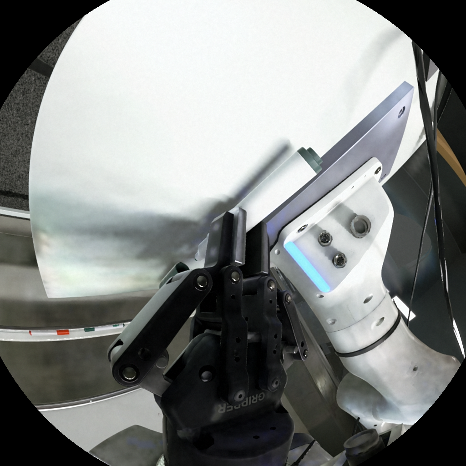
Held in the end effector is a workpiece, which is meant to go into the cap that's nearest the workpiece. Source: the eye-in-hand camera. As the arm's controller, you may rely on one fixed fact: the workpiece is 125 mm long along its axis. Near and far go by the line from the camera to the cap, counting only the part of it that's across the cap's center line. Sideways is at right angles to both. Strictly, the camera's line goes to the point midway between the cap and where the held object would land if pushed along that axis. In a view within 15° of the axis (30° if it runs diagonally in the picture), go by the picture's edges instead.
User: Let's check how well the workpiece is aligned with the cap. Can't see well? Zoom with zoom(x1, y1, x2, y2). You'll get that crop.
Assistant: zoom(140, 190, 240, 290)
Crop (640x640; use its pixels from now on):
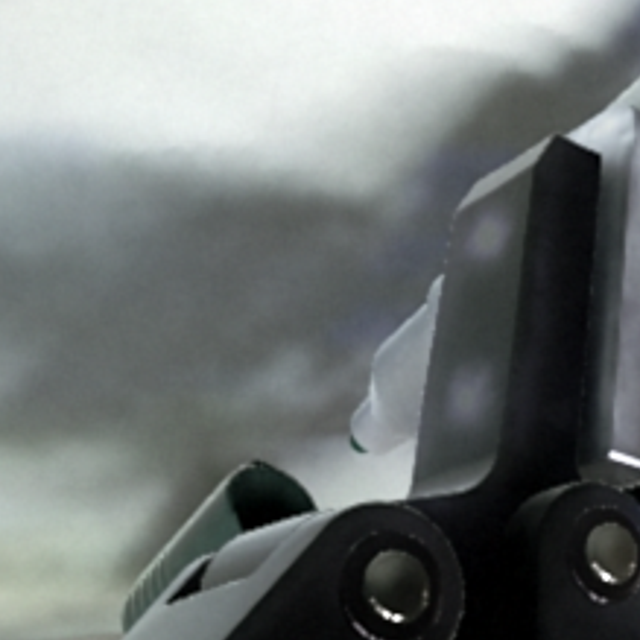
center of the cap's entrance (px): (276, 510)
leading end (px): (357, 446)
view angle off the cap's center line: 44 degrees
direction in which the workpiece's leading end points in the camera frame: [-0.64, 0.55, 0.53]
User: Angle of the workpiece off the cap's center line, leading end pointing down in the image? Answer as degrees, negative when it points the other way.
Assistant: -2
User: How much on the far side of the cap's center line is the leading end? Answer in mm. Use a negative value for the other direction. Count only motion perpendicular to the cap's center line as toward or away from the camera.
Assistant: -2.5
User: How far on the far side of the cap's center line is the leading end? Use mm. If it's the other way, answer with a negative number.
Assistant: -2.5
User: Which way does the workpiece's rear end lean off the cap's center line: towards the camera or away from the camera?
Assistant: towards
